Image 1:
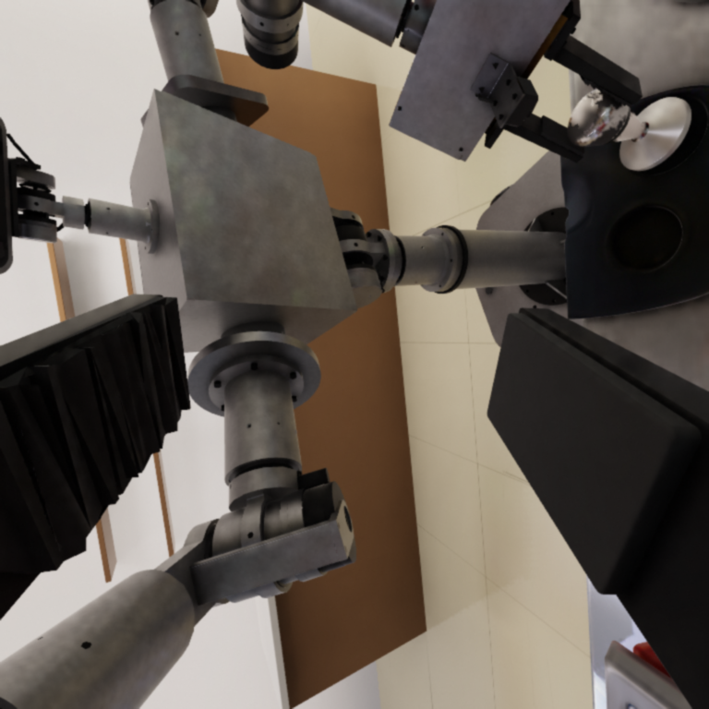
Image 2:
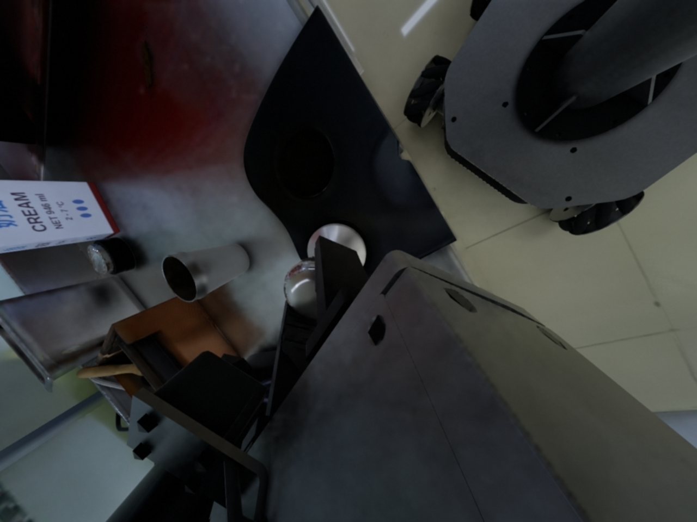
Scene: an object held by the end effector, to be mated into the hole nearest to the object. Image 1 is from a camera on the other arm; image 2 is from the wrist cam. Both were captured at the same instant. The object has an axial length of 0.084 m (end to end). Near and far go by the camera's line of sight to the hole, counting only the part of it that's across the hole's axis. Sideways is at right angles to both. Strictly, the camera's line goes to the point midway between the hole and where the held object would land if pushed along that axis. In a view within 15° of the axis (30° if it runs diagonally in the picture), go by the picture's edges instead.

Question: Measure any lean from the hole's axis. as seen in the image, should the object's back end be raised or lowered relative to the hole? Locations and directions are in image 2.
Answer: it should be raised.
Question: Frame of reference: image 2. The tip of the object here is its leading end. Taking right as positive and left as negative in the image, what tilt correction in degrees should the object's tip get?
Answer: 14°
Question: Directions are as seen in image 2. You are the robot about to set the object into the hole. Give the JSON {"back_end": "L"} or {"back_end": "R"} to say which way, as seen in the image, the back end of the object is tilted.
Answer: {"back_end": "R"}
